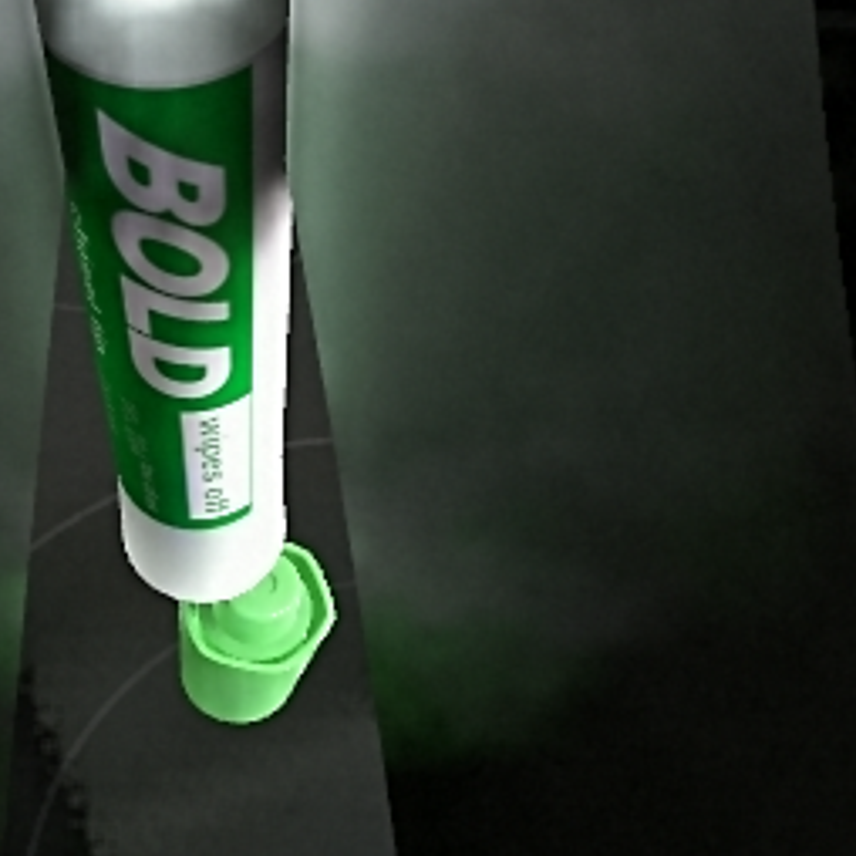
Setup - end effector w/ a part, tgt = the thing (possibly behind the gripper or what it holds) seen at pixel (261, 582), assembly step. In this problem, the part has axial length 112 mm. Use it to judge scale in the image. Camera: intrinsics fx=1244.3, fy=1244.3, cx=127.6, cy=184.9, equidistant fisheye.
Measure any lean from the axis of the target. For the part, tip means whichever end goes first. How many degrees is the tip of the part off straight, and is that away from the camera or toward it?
5.3°, away from the camera

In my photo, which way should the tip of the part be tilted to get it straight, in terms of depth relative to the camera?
Toward the camera

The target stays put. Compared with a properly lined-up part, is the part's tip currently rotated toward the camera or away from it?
The tip is rotated 5.3° away from the camera.

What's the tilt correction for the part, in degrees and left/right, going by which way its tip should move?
5.0° left

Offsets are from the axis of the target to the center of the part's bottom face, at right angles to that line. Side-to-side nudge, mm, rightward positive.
8.0 mm

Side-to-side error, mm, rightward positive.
-8.0 mm

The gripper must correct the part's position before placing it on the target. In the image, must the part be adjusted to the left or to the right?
To the right

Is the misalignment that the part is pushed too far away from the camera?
Yes

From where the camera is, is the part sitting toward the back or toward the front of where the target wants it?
back

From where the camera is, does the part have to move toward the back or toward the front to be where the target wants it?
front
